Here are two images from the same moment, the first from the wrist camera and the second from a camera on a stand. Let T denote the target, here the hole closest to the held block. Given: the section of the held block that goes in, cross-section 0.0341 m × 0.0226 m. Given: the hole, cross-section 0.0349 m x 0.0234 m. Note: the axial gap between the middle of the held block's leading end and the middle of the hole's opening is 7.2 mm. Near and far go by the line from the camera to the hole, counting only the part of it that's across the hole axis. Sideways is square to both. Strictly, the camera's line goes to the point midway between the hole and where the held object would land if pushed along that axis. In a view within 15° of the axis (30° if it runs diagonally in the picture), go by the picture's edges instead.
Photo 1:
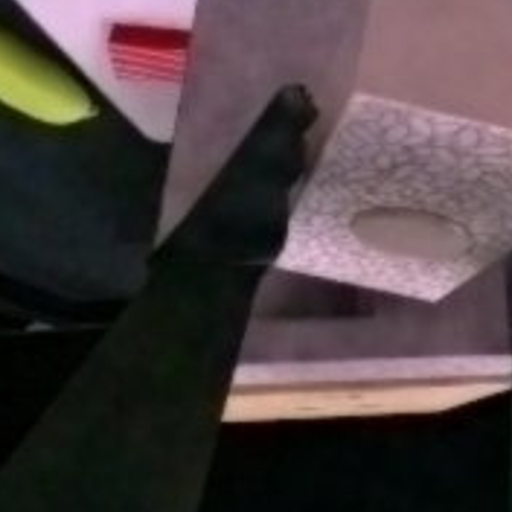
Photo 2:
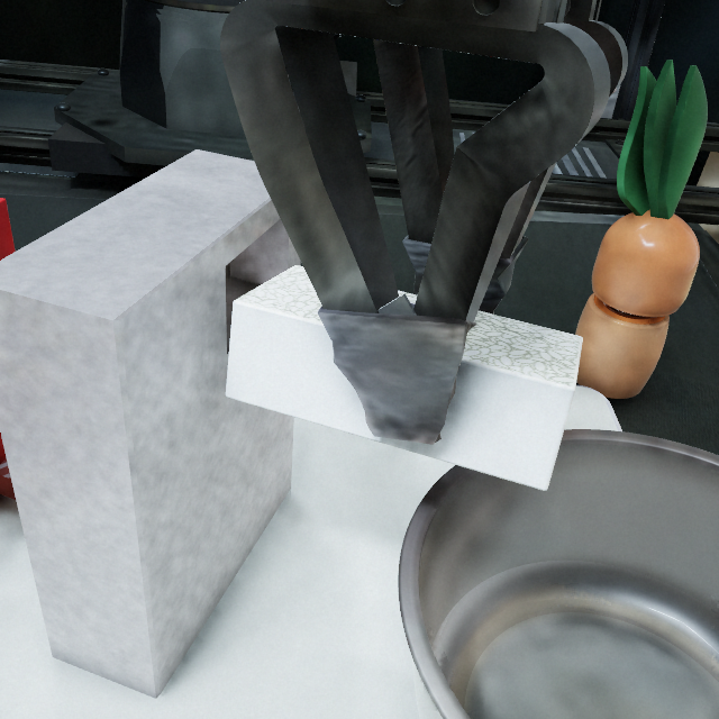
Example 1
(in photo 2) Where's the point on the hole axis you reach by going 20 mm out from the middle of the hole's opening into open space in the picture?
(335, 298)
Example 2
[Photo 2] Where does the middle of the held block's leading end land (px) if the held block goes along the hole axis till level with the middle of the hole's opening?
(233, 319)
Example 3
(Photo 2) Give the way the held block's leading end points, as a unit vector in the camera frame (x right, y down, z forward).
[-0.94, -0.25, 0.24]
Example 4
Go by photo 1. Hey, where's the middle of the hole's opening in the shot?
(289, 254)
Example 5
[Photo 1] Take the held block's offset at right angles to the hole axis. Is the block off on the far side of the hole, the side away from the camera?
Yes
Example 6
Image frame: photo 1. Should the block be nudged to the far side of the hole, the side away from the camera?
No
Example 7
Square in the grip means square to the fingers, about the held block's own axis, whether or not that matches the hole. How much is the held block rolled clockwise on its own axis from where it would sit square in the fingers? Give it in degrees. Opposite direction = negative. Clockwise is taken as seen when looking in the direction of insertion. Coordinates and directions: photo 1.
+3
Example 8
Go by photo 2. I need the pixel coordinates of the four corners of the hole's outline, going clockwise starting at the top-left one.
(225, 266), (289, 210), (287, 291), (226, 355)
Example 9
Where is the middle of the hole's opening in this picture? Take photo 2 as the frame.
(259, 280)
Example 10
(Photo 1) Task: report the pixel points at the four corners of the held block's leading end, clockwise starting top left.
(293, 155), (443, 190), (435, 302), (265, 265)
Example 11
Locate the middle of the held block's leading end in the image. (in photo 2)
(261, 326)
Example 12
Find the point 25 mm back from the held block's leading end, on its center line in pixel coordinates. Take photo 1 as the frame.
(390, 181)
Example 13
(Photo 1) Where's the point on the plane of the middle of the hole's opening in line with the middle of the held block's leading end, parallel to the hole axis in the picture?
(354, 235)
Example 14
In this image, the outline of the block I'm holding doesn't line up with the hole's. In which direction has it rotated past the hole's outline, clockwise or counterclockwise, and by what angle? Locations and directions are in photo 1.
Clockwise, 11°.
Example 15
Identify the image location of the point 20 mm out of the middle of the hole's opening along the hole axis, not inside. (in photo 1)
(301, 224)
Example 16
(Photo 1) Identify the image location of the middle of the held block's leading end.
(361, 225)
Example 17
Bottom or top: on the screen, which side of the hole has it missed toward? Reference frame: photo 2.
bottom
